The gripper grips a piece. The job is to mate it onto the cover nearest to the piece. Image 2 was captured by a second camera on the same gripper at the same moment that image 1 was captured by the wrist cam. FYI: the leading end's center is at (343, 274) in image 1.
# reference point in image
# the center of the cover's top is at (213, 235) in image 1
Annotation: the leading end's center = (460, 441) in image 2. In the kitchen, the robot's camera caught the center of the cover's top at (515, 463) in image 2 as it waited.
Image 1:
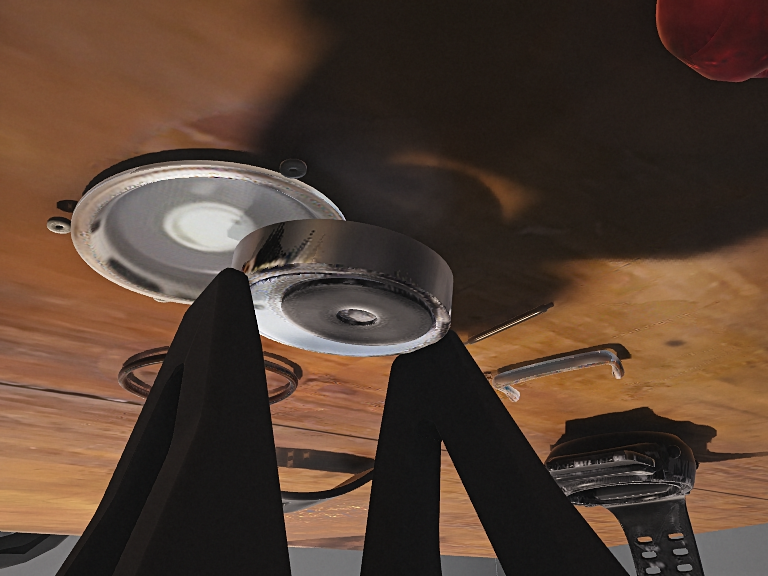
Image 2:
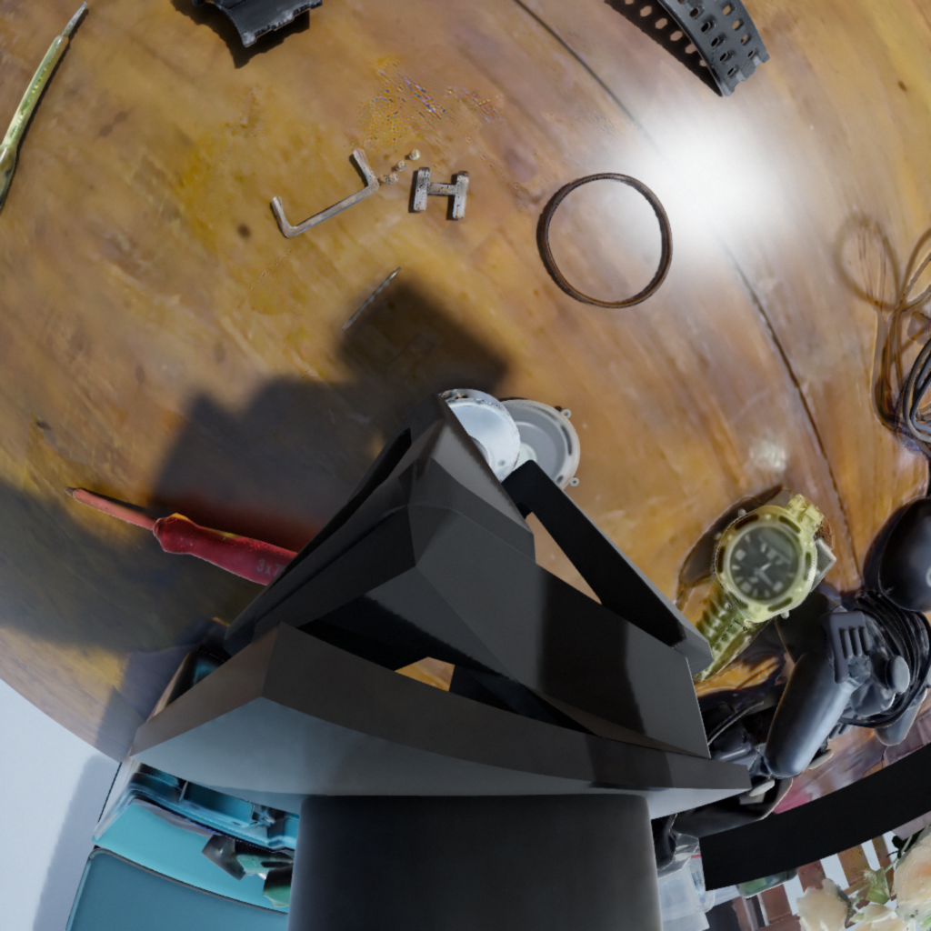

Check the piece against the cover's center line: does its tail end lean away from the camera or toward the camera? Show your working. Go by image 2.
If it were straight, the piece would be seen about 26° from end-on
It's seen about 29° from end-on
Its tail end leans 29 - 26 = 3° away from the camera, so its leading end points toward the camera
=> Away

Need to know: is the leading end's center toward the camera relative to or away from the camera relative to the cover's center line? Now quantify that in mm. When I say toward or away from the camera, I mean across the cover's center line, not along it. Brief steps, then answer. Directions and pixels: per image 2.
Image 2: leading end at (460, 441), cover at (515, 463)
Image 1: leading end at (343, 274), cover at (213, 235)
Let g be the gap along the axis, d the offset away from image 2's camera, and s the offset to the right in image 2
s ≈ -16.4 mm
In image 2 it looks -10.6 mm out along the axis: 0.49 g + 0.86 d + 0.09 s = -10.6
In image 1 it looks 5.0 mm out along the axis: 0.89 g - 0.4 d + 0.22 s = 5.0
Solving: g = 3.9 mm, d = -12.8 mm
=> 12.8 mm toward

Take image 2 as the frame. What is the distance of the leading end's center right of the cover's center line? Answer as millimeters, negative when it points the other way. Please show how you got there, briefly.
Leading end at (460, 441), cover at (515, 463)
Gap along the axis ≈ 3.9 mm
Pushed straight on, it lands at (459, 435)
Its miss has a component of 50.6 px left
Scale that way ≈ 3.09 px/mm
Offset = 50.6 / 3.09 = 16.4 mm
=> -16.4
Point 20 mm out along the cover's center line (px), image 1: (207, 359)
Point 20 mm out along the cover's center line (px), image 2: (523, 495)
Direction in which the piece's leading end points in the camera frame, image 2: [-0.16, -0.51, 0.84]
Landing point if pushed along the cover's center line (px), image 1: (342, 252)
